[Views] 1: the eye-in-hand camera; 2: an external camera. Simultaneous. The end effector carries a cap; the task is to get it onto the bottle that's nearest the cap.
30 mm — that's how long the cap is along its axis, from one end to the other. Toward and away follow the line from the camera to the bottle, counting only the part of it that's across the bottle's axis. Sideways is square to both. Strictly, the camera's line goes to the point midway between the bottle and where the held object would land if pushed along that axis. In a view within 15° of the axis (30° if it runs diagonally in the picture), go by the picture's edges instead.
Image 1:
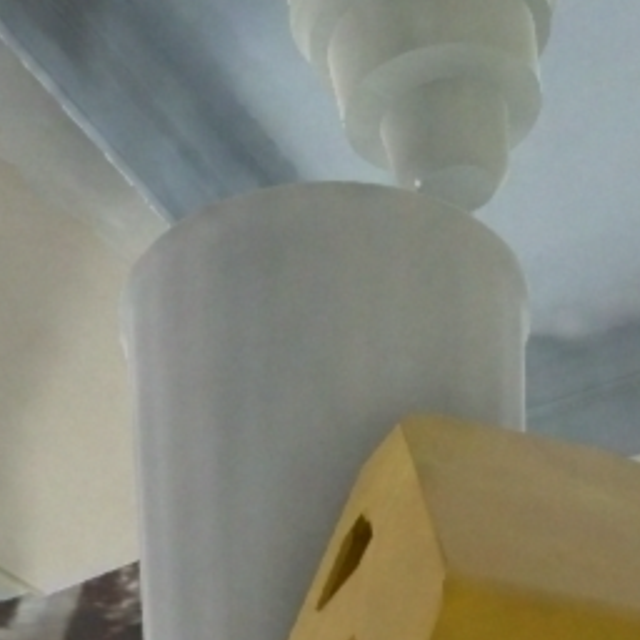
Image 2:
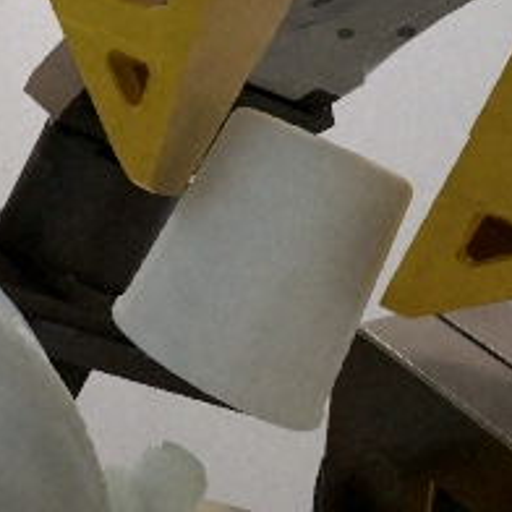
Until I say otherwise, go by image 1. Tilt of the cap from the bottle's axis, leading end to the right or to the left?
right

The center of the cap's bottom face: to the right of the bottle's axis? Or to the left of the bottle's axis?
left

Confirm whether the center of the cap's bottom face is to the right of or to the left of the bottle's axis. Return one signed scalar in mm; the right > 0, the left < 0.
-9.0

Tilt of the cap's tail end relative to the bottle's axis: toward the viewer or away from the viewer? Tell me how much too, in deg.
0 degrees
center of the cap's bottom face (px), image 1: (323, 305)
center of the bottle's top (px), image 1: (455, 191)
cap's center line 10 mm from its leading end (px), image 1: (328, 446)
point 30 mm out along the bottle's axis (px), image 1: (521, 616)
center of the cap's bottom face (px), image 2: (210, 366)
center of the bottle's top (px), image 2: (183, 456)
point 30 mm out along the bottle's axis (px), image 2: (307, 228)
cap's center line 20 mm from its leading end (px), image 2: (285, 219)
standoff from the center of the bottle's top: 8.1 mm
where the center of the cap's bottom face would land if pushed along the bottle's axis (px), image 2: (179, 423)
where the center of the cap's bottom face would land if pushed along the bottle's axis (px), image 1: (311, 199)
